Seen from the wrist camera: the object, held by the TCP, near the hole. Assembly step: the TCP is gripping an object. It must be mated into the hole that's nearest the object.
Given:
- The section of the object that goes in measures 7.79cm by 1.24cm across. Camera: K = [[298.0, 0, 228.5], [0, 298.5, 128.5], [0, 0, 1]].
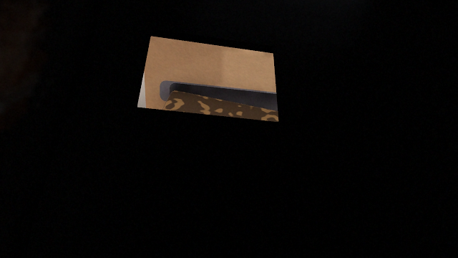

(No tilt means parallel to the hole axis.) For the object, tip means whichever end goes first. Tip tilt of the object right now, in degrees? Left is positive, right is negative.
-9°
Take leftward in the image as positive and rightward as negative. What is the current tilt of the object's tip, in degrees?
-9°
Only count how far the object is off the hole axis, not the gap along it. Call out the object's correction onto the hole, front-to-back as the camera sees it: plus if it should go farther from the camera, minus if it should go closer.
-2.0 mm
